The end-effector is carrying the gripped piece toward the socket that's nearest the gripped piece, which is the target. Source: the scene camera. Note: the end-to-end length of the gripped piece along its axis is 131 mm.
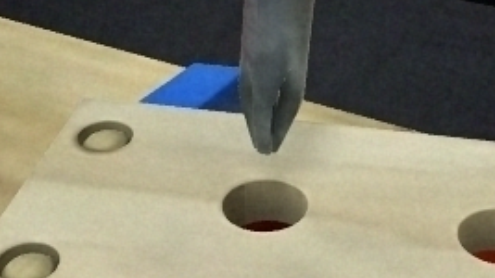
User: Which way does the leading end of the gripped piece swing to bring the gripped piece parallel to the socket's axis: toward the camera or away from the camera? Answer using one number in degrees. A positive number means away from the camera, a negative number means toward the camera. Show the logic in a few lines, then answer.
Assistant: If it were straight, the gripped piece would be seen about 55° from end-on
It's seen about 48° from end-on
Its upper end leans 55 - 48 = 7° toward the camera, so its leading end points away from the camera
Answer: -7

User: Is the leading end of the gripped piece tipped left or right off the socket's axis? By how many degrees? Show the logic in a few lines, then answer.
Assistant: Leading end at [266, 147]
20 mm back along its center line: [274, 50]
If it were straight, that would be at [262, 40]
The difference has a component of 12.1 px right
At about 6.53 px/mm, that's 12.1 / 6.53 = 1.9 mm
Its upper end leans asin(1.9 / 20) = 5° that way, so its leading end points left
Answer: Left, 5°

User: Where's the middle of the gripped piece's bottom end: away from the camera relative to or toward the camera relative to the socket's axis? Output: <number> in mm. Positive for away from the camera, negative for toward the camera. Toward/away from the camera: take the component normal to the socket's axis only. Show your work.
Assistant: Leading end at [266, 147], socket at [265, 204]
Gap along the axis ≈ 13.6 mm
Pushed straight in, it lands at [268, 213]
Its miss has a component of 9.1 px toward the camera
Scale that way ≈ 3.56 px/mm
Offset = 9.1 / 3.56 = 2.6 mm
Answer: -2.6
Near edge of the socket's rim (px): [266, 231]
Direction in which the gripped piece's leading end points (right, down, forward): [-0.07, 0.73, 0.68]
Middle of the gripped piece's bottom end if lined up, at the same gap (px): [262, 139]
